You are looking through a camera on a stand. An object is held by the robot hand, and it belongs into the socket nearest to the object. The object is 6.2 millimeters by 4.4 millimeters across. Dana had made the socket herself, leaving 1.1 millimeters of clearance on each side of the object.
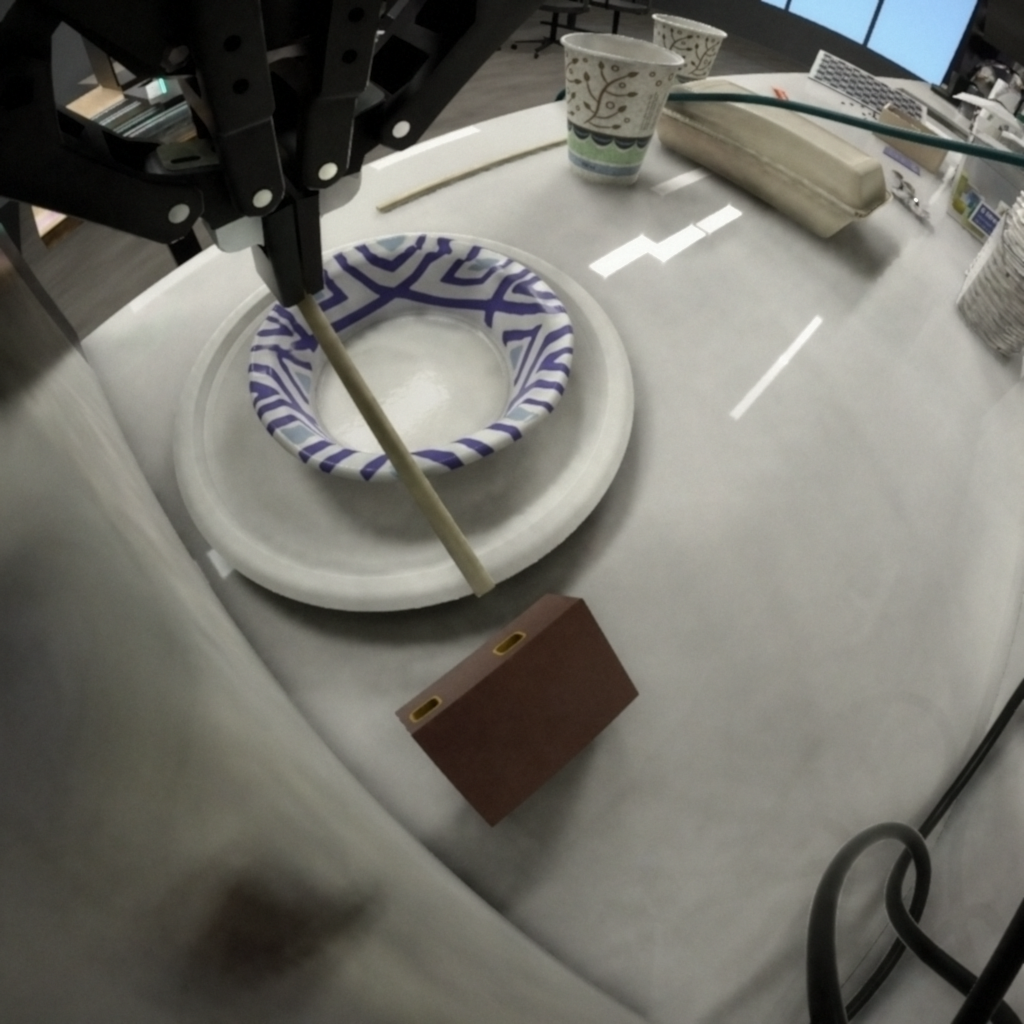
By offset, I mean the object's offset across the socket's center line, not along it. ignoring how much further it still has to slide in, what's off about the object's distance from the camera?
it's too far

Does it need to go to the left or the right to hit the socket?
left
